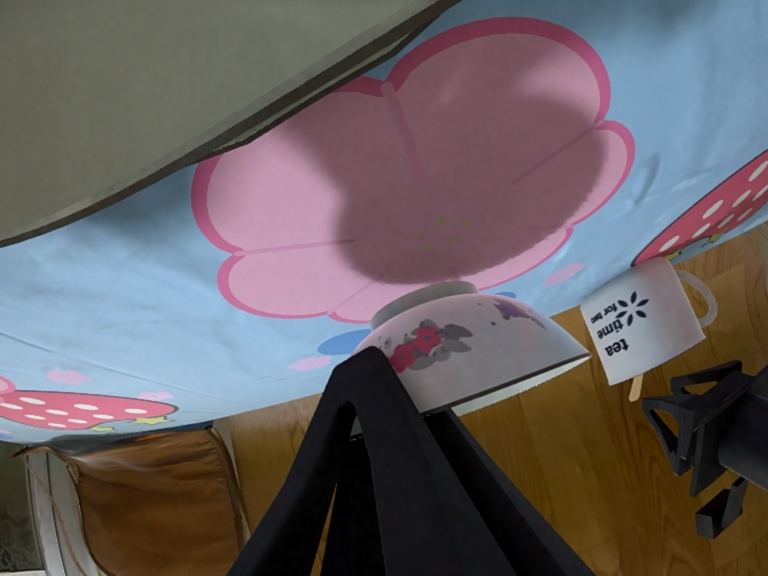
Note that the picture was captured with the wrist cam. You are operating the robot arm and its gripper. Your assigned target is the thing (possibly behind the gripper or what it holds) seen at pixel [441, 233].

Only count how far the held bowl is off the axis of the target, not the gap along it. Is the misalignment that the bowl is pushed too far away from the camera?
Yes
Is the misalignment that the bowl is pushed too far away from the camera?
Yes
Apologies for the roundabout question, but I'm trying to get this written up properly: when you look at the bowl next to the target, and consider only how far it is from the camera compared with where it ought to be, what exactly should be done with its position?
Move it closer to the camera
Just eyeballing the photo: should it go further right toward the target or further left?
It should go further right.
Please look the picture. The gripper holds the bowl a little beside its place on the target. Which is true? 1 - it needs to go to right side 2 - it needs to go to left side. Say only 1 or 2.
1
